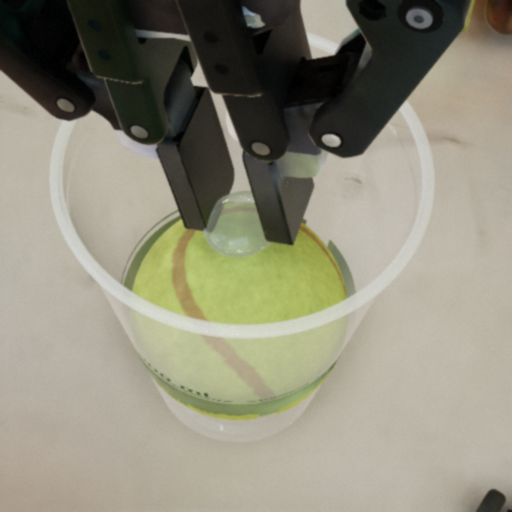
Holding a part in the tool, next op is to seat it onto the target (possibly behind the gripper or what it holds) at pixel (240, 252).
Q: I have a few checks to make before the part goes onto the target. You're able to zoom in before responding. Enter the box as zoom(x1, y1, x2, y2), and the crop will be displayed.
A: zoom(170, 180, 300, 310)
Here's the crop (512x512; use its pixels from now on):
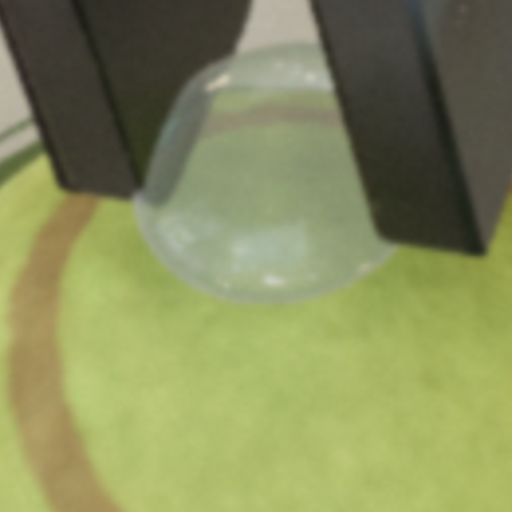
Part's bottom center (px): (290,197)
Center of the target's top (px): (278,286)
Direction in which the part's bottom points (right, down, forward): [0.18, 0.57, 0.80]
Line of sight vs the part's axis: 38.3°
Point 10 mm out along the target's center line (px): (279,206)
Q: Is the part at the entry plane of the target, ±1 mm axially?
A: No
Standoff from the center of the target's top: 8.0 mm
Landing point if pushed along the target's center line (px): (289,261)
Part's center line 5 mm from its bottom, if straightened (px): (291,156)
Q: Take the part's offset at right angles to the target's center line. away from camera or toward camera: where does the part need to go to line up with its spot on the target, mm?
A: toward camera, 2.1 mm
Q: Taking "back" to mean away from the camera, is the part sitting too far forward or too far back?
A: too far back
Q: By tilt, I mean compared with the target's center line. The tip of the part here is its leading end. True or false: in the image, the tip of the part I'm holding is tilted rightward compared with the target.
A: True
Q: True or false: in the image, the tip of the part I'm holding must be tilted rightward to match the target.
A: False
